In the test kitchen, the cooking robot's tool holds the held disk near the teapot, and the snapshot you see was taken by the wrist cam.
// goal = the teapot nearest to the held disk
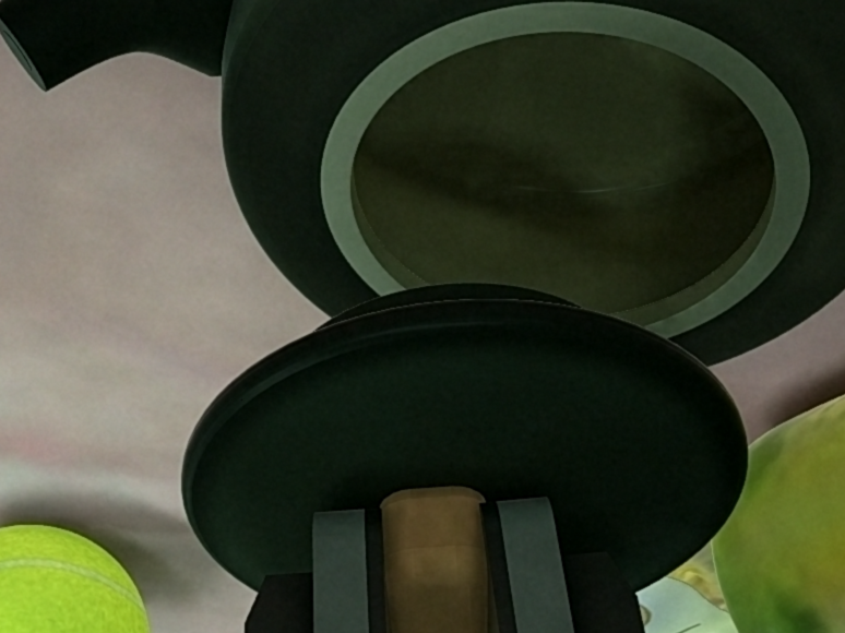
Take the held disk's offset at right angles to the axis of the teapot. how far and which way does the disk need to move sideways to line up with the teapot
10 mm right
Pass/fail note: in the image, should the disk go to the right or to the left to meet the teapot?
To the right
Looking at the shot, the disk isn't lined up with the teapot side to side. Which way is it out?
Left
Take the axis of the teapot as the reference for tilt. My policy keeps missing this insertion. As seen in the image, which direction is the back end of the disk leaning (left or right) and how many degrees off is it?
Right, 8 degrees
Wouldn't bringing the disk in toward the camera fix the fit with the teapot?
Yes
